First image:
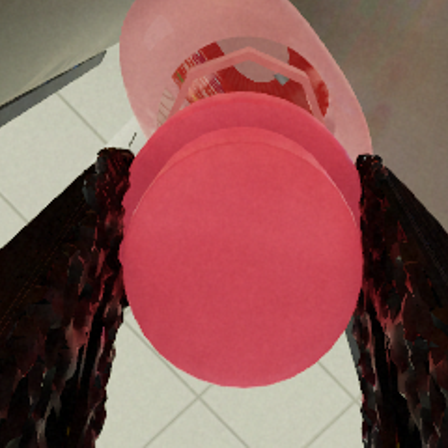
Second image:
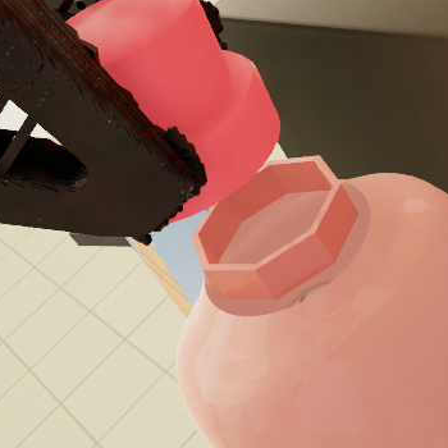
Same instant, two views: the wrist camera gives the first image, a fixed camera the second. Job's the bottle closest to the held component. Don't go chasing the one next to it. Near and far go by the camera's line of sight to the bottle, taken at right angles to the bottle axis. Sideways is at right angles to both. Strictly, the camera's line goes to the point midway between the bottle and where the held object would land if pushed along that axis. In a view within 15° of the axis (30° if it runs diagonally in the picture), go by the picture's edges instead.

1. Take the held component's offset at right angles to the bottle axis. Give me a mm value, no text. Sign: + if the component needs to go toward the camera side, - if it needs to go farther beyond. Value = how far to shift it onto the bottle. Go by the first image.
7
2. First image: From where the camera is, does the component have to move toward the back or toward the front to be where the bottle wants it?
front
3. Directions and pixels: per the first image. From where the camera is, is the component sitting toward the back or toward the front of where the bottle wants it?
back
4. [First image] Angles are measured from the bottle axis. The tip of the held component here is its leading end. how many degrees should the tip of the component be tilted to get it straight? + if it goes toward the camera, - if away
+7.2°
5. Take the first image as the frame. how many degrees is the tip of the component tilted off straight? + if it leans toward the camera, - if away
-7.2°
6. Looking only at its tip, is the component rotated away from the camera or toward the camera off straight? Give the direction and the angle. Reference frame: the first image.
Away from the camera, 7.2°
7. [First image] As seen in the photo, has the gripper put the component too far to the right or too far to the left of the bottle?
It has put it too far to the left.
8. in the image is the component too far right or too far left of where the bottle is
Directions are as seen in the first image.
too far left
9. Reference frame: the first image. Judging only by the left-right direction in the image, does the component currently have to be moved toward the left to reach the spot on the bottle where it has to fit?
No
